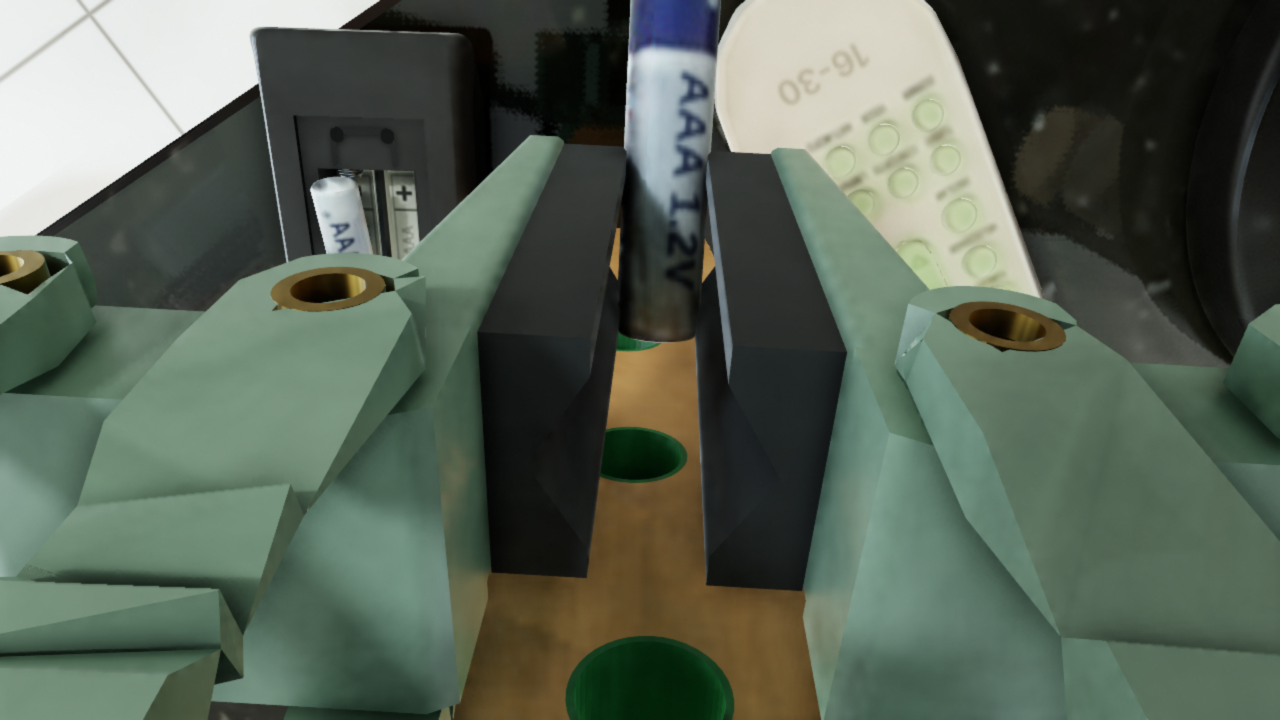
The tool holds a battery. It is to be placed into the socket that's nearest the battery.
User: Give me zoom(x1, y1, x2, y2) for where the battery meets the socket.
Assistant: zoom(310, 0, 870, 560)
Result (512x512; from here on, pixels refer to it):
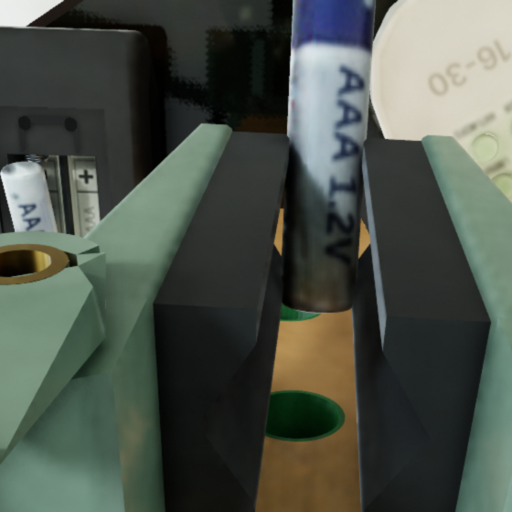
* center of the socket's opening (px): x=294, y=414
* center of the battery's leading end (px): x=317, y=307
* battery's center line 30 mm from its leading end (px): x=330, y=77
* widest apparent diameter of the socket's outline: 90 px
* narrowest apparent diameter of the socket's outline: 46 px
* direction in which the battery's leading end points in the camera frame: [-0.05, 0.97, 0.22]
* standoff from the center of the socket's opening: 16.6 mm
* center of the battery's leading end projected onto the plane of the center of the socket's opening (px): x=311, y=413

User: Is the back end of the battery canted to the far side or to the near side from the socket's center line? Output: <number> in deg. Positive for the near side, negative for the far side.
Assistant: -11

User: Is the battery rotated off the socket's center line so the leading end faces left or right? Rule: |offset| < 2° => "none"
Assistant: none

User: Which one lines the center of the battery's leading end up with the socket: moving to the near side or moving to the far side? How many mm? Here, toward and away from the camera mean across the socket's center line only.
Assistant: near side, 0.5 mm

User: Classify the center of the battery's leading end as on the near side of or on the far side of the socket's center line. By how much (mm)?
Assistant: far side, 0.5 mm
